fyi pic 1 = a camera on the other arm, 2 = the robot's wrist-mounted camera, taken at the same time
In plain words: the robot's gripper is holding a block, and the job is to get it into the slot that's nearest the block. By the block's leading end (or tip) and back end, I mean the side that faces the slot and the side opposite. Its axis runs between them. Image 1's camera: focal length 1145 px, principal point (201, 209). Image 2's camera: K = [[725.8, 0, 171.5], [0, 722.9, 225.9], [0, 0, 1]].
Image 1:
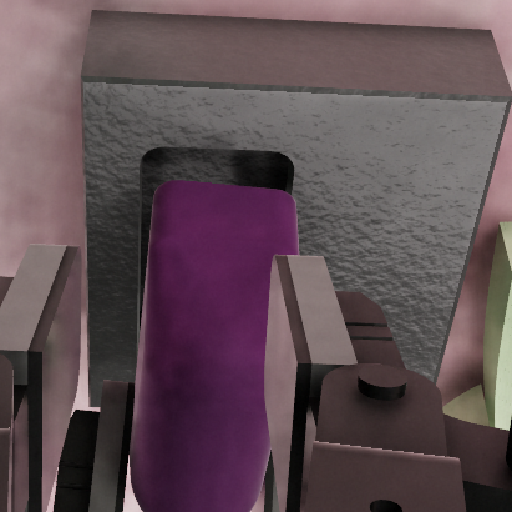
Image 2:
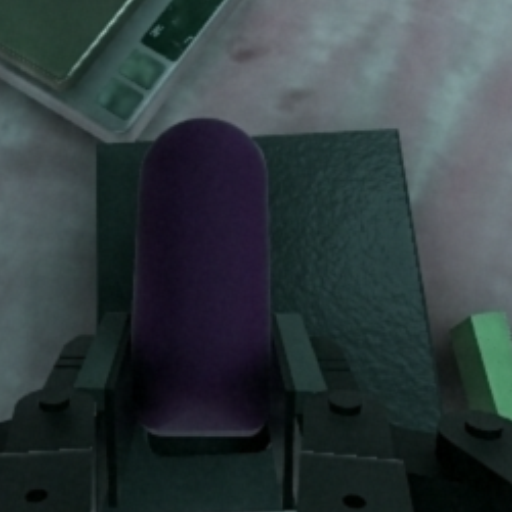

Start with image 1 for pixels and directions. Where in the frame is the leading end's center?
(209, 302)
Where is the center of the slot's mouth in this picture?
(209, 273)
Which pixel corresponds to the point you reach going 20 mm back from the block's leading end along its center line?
(207, 375)
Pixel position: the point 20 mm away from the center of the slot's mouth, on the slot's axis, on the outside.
(208, 341)
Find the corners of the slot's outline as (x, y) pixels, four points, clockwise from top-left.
(139, 144), (297, 152), (268, 381), (136, 375)
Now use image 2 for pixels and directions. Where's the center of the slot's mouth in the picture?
(203, 313)
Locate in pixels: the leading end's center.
(203, 295)
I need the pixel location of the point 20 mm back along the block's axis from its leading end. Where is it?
(202, 271)
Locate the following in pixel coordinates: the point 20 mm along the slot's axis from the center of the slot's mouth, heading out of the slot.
(203, 292)
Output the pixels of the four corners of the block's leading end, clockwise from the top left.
(149, 172), (259, 171), (265, 437), (140, 435)
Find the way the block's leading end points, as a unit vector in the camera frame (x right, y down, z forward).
[0.05, 0.35, 0.94]
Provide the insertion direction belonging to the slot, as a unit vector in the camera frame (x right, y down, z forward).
[0.04, 0.34, 0.94]
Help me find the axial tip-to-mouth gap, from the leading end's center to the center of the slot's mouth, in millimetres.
11
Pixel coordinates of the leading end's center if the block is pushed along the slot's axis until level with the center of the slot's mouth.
(203, 306)
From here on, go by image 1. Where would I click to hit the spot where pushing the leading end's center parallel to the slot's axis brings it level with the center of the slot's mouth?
(210, 267)
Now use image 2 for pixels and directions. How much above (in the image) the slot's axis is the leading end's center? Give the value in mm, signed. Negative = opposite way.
2
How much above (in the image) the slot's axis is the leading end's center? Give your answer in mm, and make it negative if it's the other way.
2
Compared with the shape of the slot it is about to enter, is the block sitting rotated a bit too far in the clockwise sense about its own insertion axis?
Yes
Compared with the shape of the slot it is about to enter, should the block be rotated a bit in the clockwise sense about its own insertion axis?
No
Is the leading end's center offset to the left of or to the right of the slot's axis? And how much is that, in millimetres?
0 mm
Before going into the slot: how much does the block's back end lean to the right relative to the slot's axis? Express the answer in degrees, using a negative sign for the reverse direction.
-1
